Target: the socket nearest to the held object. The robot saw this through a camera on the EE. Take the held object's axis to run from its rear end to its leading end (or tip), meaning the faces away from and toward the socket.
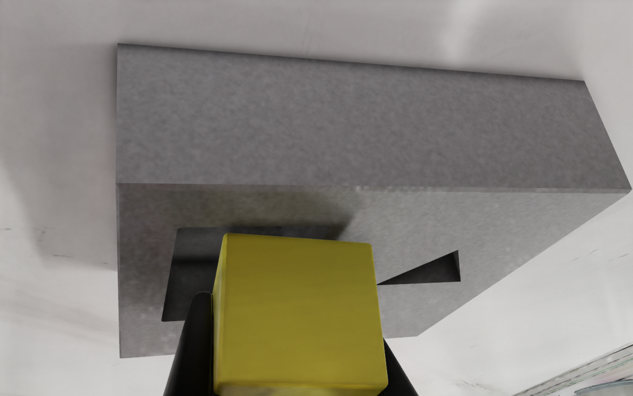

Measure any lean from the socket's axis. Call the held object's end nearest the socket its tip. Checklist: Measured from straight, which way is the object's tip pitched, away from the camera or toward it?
The tip is pitched 7° away from the camera.
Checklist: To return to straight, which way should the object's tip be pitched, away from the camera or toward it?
The tip should be pitched 7° toward the camera.
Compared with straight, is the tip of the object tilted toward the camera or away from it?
The tip is tilted 7° away from the camera.
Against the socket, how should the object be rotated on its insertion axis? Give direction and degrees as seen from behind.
Clockwise 2°
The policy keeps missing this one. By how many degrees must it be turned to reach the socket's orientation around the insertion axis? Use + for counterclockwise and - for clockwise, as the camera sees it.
-2°
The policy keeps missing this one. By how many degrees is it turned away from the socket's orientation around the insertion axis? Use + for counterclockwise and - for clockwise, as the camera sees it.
2°
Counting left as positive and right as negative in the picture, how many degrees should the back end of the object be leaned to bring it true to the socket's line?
-6°
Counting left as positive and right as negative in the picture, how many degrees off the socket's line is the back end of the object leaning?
6°
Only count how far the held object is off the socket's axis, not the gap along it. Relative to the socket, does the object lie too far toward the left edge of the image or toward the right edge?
It lies too far toward the right edge.
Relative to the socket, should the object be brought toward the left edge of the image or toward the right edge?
It should be brought toward the left edge.
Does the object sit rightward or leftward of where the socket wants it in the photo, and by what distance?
Rightward, 9.1 mm
